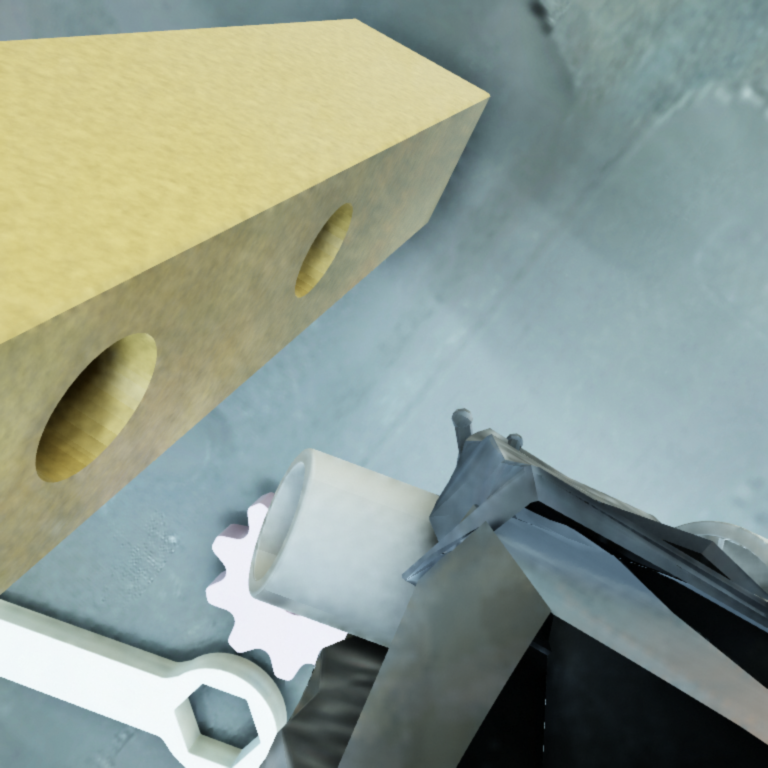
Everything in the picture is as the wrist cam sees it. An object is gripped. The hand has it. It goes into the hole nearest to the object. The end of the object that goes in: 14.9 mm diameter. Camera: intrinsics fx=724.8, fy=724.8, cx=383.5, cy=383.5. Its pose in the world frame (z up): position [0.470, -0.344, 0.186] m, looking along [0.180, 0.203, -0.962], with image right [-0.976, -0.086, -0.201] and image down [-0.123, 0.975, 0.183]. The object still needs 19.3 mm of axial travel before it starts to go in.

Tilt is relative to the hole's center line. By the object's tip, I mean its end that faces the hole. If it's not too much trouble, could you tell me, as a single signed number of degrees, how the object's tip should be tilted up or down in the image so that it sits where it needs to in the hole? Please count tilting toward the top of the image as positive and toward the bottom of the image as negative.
+11°
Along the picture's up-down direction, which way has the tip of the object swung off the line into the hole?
Downward
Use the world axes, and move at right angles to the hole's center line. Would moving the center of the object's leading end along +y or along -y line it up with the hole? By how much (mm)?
0.2 mm +y
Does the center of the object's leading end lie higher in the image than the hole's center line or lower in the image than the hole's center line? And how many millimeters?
0.0 mm
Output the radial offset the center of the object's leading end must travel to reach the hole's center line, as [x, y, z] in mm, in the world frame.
[0.1, 0.2, -0.4]
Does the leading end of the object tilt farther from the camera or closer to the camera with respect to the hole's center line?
closer
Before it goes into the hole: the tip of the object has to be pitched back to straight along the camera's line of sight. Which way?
Away from the lens
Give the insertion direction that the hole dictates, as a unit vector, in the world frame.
[0.91, -0.41, 0.00]
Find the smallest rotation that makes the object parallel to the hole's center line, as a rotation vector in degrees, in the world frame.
[9, 19, -2]
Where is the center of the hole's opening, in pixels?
(100, 407)
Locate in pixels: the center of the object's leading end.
(278, 519)
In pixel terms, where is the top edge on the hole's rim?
(152, 337)
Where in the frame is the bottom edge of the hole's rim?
(46, 482)
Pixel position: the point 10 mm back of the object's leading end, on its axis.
(378, 556)
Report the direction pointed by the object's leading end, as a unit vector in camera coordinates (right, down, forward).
[-0.88, -0.39, -0.26]
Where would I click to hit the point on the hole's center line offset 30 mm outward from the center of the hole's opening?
(380, 584)
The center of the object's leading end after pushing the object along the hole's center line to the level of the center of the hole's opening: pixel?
(99, 406)
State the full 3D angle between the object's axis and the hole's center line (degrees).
21
